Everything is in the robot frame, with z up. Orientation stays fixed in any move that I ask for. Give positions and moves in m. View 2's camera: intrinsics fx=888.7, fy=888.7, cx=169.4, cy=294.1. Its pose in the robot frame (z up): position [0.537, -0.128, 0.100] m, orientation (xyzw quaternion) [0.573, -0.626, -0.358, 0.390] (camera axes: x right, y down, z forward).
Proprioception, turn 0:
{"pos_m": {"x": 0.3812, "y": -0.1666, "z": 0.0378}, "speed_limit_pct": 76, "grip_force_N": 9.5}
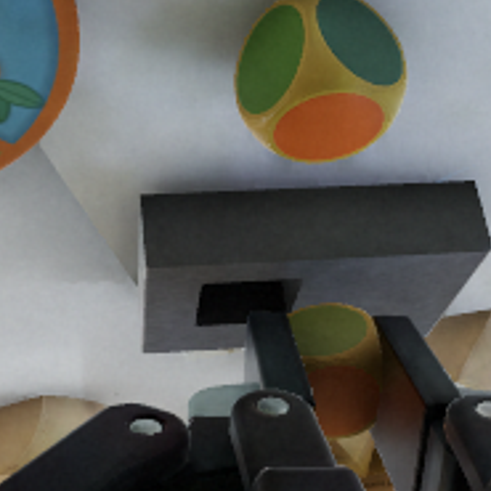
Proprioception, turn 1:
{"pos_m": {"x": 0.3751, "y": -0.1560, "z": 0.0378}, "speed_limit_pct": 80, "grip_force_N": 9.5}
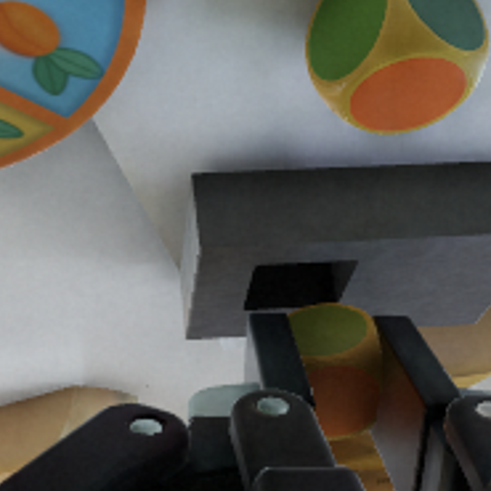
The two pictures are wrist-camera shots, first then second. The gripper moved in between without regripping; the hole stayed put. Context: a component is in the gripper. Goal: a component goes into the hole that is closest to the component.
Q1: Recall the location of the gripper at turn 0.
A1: {"x": 0.3812, "y": -0.1666, "z": 0.0378}

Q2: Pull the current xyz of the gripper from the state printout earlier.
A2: {"x": 0.3751, "y": -0.1560, "z": 0.0378}
